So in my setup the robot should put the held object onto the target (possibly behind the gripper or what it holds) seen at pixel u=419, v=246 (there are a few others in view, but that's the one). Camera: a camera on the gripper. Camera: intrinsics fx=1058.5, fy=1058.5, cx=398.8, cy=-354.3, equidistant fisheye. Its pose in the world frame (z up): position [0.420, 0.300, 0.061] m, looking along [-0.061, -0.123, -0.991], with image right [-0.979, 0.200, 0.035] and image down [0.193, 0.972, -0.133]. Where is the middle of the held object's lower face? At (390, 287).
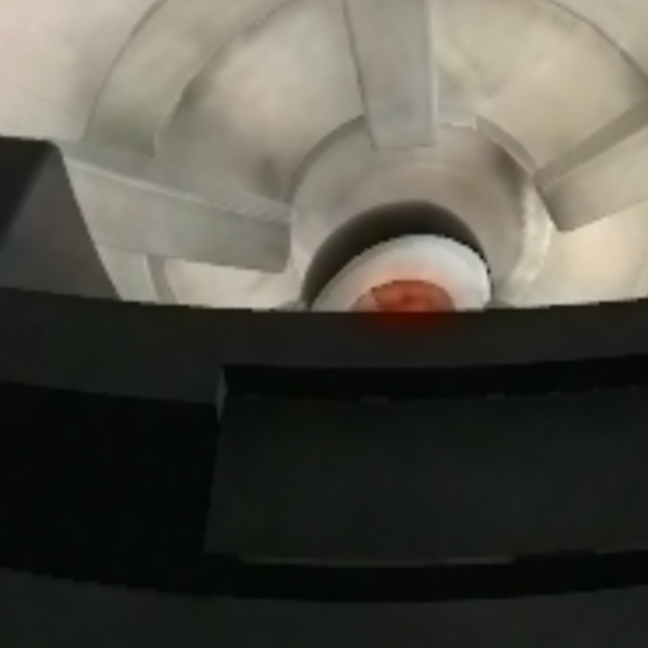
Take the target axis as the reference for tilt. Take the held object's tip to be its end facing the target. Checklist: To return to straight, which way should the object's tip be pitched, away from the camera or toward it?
The tip should be pitched 9° toward the camera.
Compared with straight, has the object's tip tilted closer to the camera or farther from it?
Farther from the camera.
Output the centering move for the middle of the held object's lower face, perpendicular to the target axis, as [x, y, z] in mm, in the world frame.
[-5.7, 1.2, 0.0]
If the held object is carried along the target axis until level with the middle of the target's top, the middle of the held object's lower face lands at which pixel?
(387, 247)
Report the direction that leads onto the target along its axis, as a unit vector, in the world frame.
[0.00, 0.00, -1.00]
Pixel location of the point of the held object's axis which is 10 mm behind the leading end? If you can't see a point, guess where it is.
(395, 305)
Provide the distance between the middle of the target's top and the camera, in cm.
20.2 cm
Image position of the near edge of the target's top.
(411, 159)
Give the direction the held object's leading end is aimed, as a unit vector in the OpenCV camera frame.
[-0.10, 0.30, 0.95]
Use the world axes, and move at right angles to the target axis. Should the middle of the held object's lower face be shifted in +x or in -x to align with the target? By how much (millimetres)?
-x, 6 mm
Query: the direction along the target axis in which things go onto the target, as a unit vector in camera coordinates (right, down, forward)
[-0.04, 0.13, 0.99]
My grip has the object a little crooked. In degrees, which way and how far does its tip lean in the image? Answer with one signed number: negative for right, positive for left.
4°
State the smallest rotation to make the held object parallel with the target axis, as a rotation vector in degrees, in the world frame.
[-9, 6, 0]
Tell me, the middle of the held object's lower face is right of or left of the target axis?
left
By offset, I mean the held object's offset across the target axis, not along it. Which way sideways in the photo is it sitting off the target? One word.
left
